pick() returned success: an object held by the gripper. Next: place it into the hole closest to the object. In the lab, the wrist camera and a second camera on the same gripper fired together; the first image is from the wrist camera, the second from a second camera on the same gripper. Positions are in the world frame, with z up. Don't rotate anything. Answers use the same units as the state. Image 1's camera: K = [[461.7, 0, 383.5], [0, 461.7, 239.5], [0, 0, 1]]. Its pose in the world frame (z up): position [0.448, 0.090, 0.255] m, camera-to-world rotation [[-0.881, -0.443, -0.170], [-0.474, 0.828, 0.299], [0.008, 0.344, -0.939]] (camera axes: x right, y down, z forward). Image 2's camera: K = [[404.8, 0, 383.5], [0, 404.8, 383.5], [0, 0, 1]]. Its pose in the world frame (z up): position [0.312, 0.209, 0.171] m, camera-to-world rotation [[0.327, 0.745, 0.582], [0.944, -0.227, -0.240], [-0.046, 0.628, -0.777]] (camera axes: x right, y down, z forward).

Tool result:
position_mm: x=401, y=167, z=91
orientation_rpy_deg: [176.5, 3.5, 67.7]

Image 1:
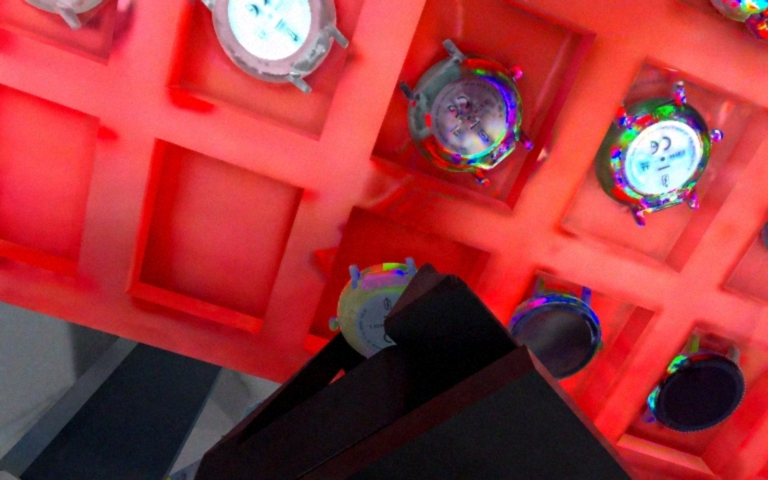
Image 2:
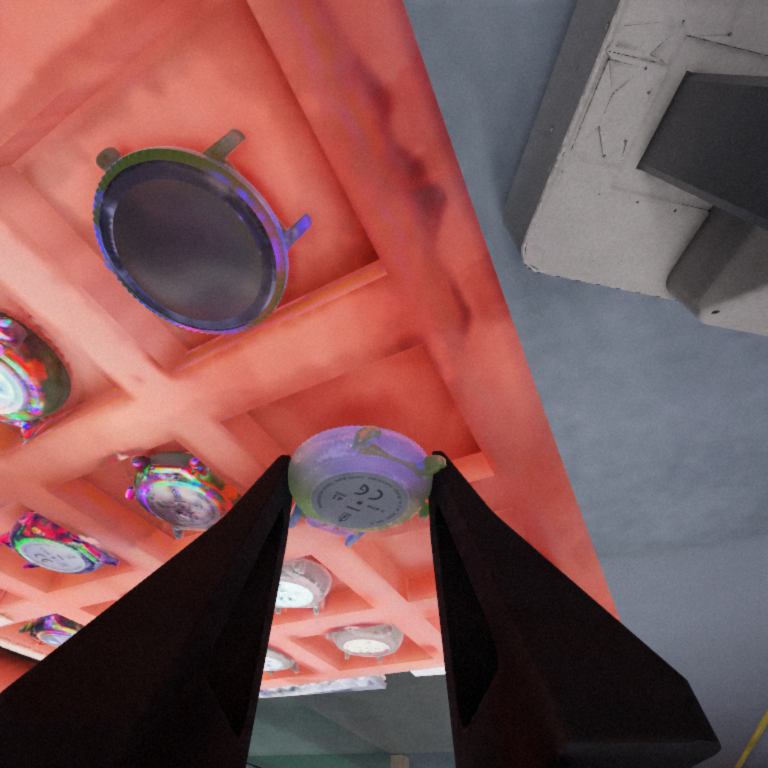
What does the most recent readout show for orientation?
[176.5, 3.5, 67.7]

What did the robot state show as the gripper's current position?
x=401, y=167, z=91
